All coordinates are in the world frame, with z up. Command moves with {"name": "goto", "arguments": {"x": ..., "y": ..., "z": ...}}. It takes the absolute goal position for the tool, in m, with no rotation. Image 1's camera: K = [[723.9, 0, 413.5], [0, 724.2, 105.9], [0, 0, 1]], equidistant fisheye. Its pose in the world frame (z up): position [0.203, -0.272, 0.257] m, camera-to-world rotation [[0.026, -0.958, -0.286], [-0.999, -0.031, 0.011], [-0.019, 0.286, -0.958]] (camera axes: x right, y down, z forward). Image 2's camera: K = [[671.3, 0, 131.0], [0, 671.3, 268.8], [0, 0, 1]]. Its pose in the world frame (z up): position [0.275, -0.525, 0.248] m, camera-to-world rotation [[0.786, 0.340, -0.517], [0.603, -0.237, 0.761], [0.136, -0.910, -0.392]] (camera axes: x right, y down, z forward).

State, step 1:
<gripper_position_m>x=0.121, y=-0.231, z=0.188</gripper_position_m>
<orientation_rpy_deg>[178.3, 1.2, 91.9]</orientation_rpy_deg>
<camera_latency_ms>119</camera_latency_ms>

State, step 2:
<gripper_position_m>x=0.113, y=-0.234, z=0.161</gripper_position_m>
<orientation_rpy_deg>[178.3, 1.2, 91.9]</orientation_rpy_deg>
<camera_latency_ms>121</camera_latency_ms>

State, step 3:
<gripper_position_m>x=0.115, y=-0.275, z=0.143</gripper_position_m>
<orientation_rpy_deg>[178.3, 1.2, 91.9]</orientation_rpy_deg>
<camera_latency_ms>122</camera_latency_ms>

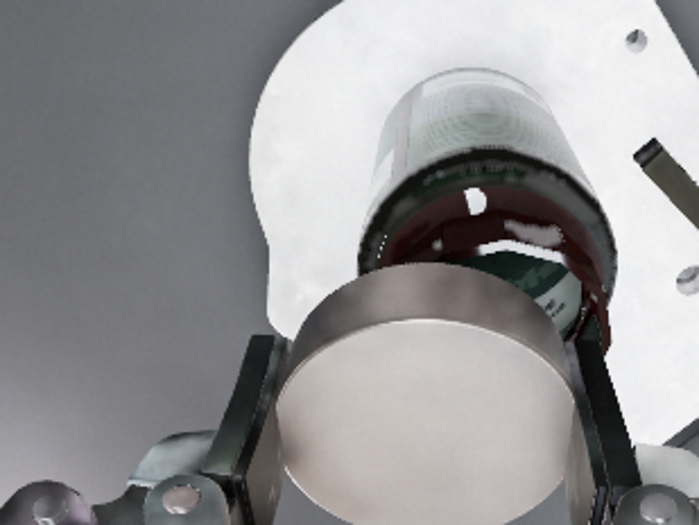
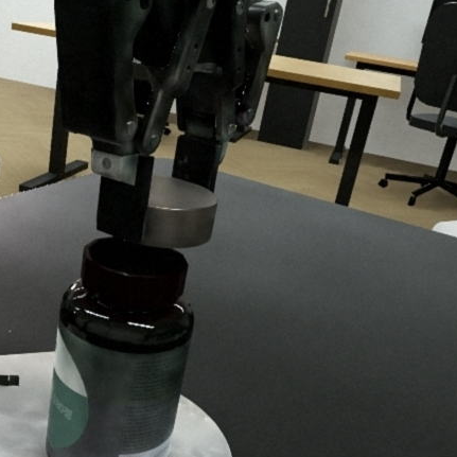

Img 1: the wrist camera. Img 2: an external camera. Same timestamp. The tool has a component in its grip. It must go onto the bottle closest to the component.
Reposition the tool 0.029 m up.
{"name": "goto", "arguments": {"x": 0.115, "y": -0.275, "z": 0.172}}

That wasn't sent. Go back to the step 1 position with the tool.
{"name": "goto", "arguments": {"x": 0.121, "y": -0.231, "z": 0.188}}

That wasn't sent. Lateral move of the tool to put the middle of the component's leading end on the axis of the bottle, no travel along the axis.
{"name": "goto", "arguments": {"x": 0.117, "y": -0.289, "z": 0.143}}
